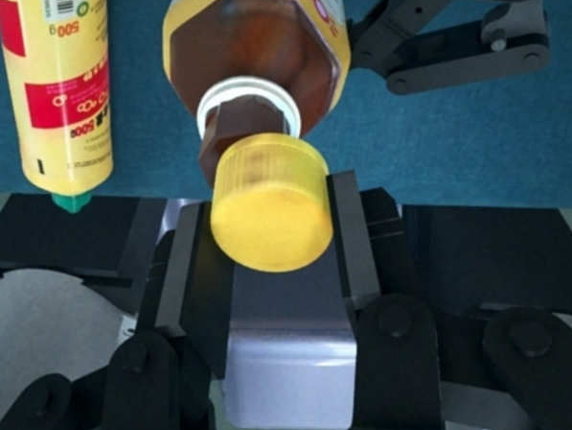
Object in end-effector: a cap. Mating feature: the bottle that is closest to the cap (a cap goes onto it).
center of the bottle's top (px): [244, 166]
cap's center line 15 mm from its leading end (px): [270, 220]
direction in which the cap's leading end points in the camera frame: [0.04, -0.68, 0.74]
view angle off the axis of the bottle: 38°
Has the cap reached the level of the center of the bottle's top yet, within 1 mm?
no
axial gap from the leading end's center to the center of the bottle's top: 3 mm
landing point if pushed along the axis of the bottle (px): [271, 172]
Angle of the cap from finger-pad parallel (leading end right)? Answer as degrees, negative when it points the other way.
1
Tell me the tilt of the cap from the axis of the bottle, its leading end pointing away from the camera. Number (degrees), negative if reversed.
0
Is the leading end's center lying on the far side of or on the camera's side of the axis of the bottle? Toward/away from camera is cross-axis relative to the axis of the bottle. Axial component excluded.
far side
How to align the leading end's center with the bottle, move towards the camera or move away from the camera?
towards
